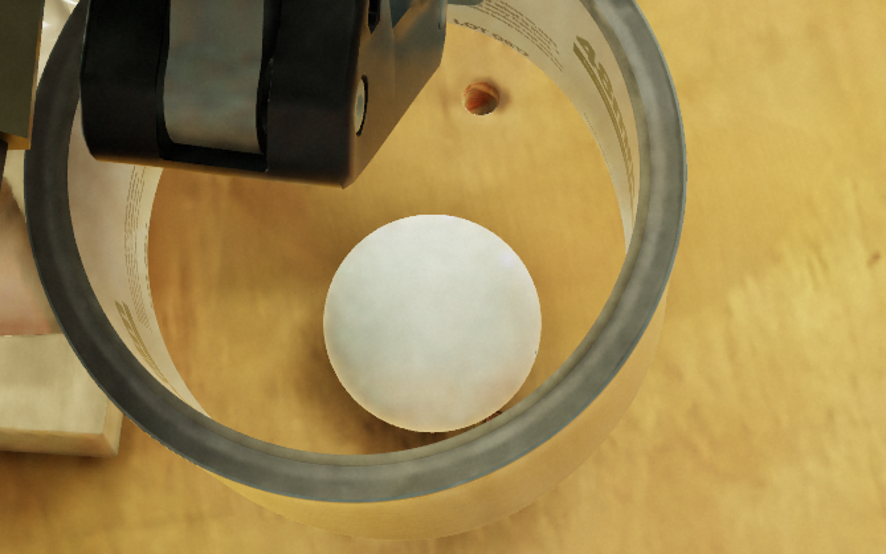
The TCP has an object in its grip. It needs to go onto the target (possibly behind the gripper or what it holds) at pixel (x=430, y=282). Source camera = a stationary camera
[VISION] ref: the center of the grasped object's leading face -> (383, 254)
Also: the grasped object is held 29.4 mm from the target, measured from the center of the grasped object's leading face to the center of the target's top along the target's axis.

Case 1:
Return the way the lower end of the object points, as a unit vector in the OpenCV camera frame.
[0.06, 0.20, 0.98]

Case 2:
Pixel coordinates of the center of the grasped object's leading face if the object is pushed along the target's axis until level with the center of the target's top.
(390, 321)

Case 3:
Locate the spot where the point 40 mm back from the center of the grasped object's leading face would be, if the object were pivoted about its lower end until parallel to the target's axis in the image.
(370, 140)

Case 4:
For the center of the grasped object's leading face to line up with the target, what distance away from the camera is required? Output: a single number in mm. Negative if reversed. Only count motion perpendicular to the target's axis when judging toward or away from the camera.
+6.7

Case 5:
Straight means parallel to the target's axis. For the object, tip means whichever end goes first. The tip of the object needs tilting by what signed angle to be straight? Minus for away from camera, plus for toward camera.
+10°

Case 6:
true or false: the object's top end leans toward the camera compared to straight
true

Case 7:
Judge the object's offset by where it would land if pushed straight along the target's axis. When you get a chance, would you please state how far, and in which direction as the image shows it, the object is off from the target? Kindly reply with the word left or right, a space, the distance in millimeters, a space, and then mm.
left 7.5 mm

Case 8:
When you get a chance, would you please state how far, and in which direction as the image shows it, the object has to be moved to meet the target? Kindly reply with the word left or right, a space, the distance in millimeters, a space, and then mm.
right 7.5 mm

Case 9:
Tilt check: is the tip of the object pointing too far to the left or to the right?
right

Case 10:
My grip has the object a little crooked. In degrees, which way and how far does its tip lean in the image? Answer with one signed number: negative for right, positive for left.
-5°
